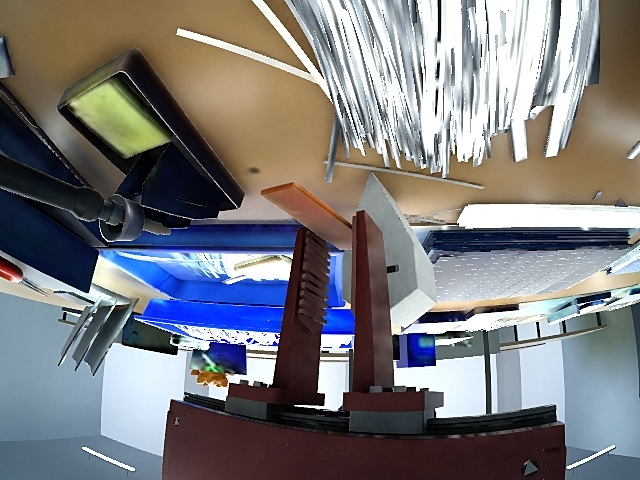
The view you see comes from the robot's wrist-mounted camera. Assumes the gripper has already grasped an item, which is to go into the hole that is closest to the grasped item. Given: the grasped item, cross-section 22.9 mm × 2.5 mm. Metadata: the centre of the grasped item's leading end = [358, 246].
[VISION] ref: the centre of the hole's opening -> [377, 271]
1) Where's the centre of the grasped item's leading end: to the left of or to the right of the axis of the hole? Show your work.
Leading end at [358, 246], hole at [377, 271]
Gap along the axis ≈ 32.2 mm
Pushed straight in, it lands at [382, 264]
Its miss has a component of 5.7 px to the right
Scale that way ≈ 1.52 px/mm
Offset = 5.7 / 1.52 = 3.8 mm
Answer: Right

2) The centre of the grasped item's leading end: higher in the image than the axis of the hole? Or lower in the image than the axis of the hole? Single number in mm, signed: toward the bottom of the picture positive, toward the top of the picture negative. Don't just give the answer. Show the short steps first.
Leading end at [358, 246], hole at [377, 271]
Gap along the axis ≈ 32.2 mm
Pushed straight in, it lands at [382, 264]
Its miss has a component of 5.8 px toward the top of the picture
Scale that way ≈ 1.53 px/mm
Offset = 5.8 / 1.53 = 3.8 mm
Answer: -3.8

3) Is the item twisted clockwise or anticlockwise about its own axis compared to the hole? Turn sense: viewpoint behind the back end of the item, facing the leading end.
Clockwise

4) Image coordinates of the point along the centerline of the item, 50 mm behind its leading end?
[300, 205]

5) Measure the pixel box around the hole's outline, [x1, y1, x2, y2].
[359, 265, 395, 278]

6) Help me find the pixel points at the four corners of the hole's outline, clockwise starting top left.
[359, 272], [395, 265], [395, 271], [359, 278]

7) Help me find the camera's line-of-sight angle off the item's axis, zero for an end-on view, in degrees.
35°

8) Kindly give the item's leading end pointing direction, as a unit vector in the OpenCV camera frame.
[0.56, 0.35, 0.75]
